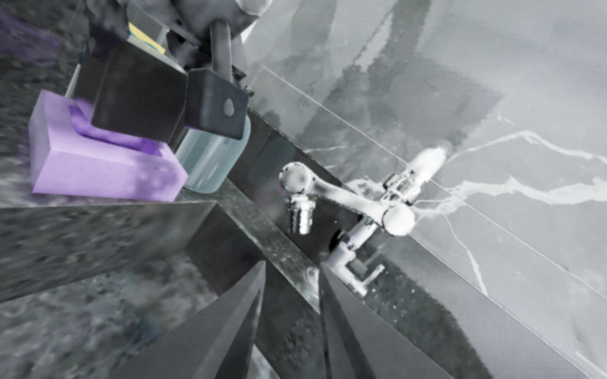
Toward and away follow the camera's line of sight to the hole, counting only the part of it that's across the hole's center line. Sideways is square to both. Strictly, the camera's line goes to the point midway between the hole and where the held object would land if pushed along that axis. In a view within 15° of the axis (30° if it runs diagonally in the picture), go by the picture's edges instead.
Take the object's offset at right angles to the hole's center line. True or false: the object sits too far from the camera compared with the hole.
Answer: True
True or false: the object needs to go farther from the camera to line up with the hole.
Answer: False
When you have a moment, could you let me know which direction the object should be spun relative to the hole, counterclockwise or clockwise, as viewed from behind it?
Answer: Clockwise
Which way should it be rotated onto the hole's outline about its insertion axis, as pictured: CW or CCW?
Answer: CW
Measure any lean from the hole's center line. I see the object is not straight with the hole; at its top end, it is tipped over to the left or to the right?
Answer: It is tipped to the left.
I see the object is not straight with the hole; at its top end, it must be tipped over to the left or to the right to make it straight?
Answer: It must be tipped to the right.
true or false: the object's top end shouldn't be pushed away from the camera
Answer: false
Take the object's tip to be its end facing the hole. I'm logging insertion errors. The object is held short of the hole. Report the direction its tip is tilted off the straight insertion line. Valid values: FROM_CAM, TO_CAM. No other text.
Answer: FROM_CAM
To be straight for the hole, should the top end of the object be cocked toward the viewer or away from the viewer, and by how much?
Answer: Away from the viewer, 2°
